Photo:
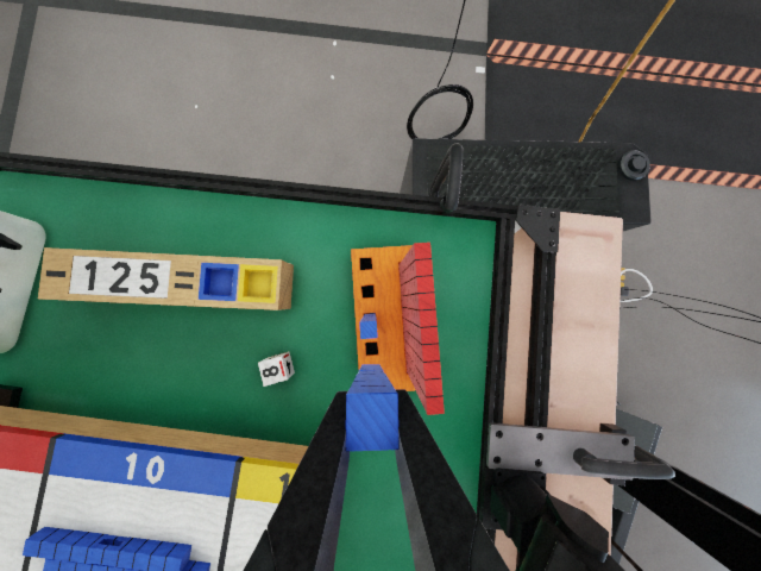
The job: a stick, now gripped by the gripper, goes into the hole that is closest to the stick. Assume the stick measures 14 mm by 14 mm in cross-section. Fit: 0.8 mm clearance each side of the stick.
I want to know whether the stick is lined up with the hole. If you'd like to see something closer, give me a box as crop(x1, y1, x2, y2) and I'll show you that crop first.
crop(300, 320, 420, 440)
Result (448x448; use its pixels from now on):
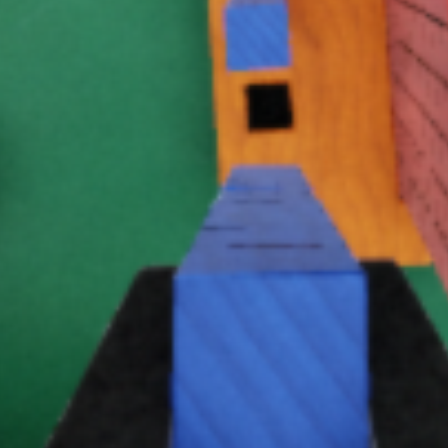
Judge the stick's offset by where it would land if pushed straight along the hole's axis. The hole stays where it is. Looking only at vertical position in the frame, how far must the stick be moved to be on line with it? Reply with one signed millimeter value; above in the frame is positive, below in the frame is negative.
-2.8 mm
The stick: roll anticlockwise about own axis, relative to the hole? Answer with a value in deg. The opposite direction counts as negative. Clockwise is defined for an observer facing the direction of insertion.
-4
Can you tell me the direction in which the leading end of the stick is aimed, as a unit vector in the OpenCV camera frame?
[-0.04, 0.24, 0.97]
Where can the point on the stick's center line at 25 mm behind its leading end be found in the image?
(266, 211)
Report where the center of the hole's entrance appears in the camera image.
(268, 106)
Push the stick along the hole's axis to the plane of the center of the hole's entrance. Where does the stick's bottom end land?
(269, 98)
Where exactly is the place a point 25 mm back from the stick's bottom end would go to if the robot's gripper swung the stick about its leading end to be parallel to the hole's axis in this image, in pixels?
(264, 237)
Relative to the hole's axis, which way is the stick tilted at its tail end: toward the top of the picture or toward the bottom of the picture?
up
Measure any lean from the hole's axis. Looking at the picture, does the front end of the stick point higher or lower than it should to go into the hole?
lower
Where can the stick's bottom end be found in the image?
(265, 199)
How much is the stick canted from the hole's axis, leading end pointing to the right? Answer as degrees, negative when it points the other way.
-1
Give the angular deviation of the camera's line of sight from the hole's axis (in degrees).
10
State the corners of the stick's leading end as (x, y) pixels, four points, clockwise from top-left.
(232, 165), (298, 164), (299, 234), (232, 235)
